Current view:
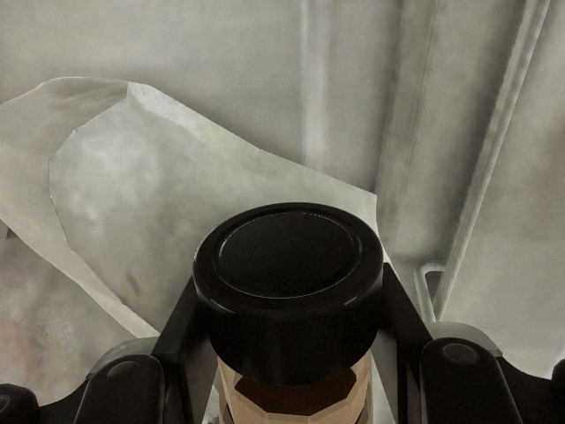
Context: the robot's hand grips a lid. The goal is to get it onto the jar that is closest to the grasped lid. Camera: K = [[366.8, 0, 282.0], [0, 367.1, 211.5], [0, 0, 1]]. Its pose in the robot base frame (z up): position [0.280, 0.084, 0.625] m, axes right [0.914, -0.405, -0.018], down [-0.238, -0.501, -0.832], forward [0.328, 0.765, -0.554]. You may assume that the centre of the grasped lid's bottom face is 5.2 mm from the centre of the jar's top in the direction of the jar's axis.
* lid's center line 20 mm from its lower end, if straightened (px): [292, 249]
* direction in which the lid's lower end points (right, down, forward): [0.08, 0.86, 0.50]

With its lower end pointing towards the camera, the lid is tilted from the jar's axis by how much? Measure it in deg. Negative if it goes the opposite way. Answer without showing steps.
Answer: 3

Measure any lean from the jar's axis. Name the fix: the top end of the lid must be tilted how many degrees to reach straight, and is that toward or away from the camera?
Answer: 3 degrees toward the camera
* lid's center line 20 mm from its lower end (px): [286, 246]
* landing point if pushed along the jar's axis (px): [292, 322]

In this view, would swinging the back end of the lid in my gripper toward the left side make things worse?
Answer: Yes

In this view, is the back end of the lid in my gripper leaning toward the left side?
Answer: Yes

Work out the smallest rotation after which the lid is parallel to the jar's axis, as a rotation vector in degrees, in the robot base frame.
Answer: [5, 2, 0]

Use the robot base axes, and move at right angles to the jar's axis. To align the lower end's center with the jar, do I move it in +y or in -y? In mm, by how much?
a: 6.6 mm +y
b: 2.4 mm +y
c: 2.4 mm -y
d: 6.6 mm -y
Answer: d

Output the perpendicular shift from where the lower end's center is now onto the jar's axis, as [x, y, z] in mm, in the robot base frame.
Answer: [-2.5, -6.6, 0.0]
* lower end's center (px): [292, 309]

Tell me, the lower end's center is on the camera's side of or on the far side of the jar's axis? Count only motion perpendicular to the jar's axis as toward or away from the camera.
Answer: far side

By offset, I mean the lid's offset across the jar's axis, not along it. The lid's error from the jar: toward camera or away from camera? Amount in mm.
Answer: Away from camera, 7.1 mm.
